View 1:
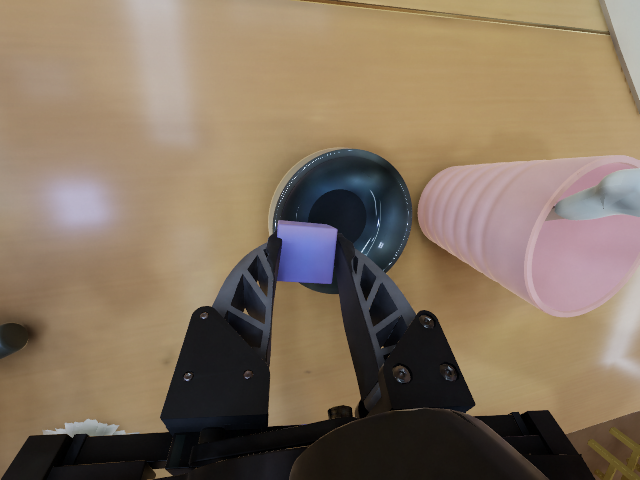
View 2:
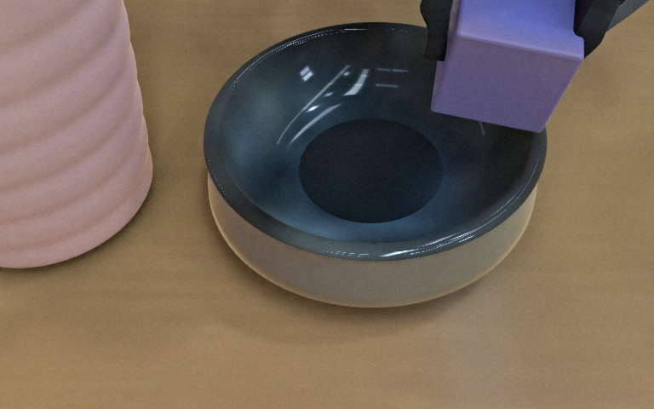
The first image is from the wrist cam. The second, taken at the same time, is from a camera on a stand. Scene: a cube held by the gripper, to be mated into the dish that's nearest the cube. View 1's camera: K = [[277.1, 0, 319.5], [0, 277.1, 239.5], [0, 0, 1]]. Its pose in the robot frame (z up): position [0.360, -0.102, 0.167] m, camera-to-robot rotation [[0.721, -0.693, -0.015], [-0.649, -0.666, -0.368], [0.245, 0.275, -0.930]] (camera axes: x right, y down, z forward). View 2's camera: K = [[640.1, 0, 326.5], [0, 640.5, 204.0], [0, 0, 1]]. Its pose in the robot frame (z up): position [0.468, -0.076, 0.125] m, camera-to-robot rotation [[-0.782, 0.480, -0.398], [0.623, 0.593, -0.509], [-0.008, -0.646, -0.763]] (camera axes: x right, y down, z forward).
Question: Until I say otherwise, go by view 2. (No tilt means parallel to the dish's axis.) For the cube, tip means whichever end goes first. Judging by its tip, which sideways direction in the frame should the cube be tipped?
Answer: Right
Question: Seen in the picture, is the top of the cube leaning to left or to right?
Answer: right
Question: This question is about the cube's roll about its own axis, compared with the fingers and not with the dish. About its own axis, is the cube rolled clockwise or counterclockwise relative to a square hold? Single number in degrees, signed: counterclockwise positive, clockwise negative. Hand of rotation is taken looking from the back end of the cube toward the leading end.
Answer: -2
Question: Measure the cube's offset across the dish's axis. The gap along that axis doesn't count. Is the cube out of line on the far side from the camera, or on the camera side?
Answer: On the far side from the camera, 13 mm.
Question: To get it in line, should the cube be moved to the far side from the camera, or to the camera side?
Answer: To the camera side, 13 mm.
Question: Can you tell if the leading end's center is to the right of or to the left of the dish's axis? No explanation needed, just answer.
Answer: Right
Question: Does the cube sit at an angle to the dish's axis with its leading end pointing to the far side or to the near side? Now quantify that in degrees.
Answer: Far side, 8 deg
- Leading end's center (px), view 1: (301, 246)
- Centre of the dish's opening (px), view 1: (347, 226)
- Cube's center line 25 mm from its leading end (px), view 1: (305, 253)
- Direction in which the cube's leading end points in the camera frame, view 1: [-0.15, -0.13, 0.98]
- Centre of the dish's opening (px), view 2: (372, 119)
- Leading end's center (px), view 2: (488, 84)
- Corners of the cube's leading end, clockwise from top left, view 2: (440, 37), (542, 57), (540, 135), (429, 112)
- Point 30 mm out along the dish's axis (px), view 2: (378, 26)
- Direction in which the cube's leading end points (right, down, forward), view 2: [-0.08, 0.52, 0.85]
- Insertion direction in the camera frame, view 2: [0.01, 0.65, 0.76]
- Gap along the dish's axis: 7 mm
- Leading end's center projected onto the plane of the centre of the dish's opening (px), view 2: (483, 103)
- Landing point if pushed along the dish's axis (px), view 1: (299, 242)
